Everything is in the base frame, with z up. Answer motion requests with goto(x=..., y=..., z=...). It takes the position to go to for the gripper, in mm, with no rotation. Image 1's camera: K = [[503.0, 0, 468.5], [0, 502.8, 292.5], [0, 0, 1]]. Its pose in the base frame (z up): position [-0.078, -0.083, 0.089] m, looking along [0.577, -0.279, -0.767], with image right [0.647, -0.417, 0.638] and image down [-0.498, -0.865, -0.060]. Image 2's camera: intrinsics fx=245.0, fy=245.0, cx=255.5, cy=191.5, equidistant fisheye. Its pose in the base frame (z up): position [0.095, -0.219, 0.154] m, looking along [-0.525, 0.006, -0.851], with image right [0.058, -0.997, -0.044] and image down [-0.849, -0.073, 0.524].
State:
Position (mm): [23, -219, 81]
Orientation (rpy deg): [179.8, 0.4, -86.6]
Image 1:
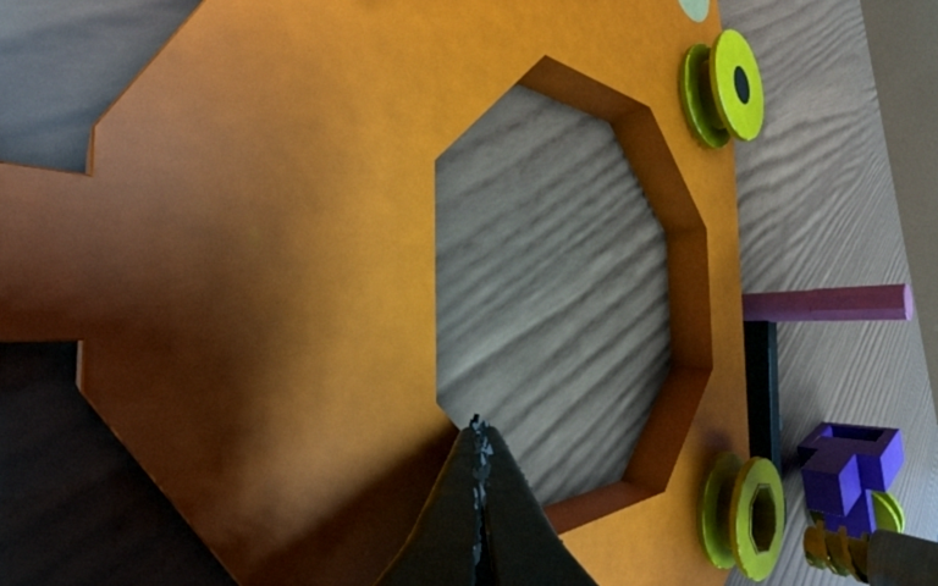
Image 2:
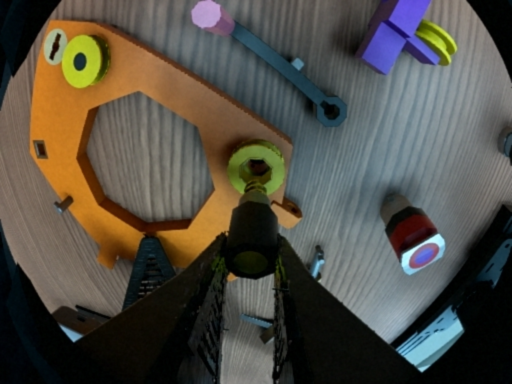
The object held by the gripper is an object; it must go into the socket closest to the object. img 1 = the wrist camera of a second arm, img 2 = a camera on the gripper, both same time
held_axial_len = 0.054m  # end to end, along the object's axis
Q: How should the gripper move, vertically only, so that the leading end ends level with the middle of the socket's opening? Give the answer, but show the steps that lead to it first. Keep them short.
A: Now at [23, -219, 81]
Move by [0, 0, -12]
x: 23 + 0 = 23
y: -219 + 0 = -219
z: 81 - 12 = 69
So: goto(x=23, y=-219, z=69)

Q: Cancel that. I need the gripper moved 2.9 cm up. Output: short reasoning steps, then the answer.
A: Now at [23, -219, 81]
Move by [0, 0, 29]
x: 23 + 0 = 23
y: -219 + 0 = -219
z: 81 + 29 = 110
So: goto(x=23, y=-219, z=110)

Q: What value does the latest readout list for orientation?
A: [179.8, 0.4, -86.6]
